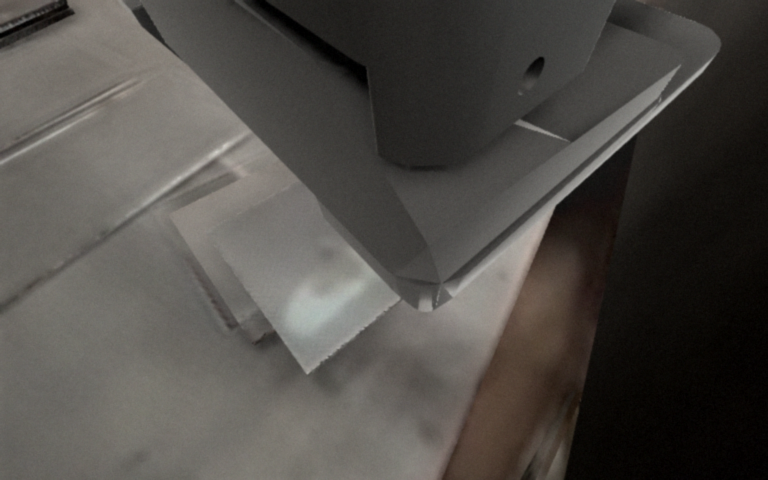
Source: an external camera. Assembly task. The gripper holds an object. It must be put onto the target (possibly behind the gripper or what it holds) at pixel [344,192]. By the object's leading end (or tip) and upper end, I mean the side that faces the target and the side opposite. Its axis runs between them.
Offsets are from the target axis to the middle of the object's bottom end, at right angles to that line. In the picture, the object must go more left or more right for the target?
More left
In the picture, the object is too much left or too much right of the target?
Too much right
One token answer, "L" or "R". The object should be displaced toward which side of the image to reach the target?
L
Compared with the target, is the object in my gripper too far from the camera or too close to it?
It's too close to the camera.
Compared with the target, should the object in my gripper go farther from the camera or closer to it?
It should go farther from the camera.
